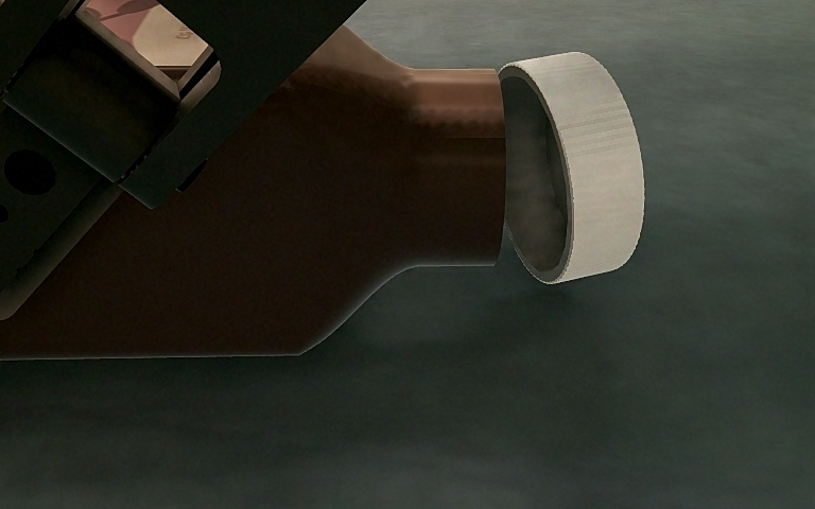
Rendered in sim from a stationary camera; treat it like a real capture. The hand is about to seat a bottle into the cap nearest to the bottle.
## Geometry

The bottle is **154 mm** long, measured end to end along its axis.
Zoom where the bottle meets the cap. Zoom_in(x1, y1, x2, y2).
zoom_in(200, 0, 660, 460)
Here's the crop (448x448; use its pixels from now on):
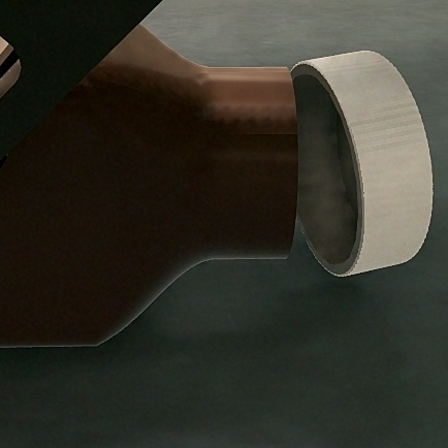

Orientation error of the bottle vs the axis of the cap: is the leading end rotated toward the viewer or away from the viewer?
Toward

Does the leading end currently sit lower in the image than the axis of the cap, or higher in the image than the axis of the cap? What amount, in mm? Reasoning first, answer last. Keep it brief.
Leading end at (284, 163), cap at (317, 170)
Gap along the axis ≈ 6.6 mm
Pushed straight in, it lands at (318, 156)
Its miss has a component of 13.2 px toward the top of the picture
Scale that way ≈ 5.42 px/mm
Offset = 13.2 / 5.42 = 2.4 mm
Final answer: 2.4 mm higher

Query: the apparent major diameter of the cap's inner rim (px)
196

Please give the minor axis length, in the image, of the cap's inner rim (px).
66

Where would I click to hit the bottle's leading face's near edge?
(298, 156)

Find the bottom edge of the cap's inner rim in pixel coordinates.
(335, 265)

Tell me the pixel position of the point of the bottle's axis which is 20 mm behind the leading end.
(174, 164)

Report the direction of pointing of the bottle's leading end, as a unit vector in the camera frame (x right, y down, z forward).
[1.00, -0.01, 0.04]

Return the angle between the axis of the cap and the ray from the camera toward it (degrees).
70
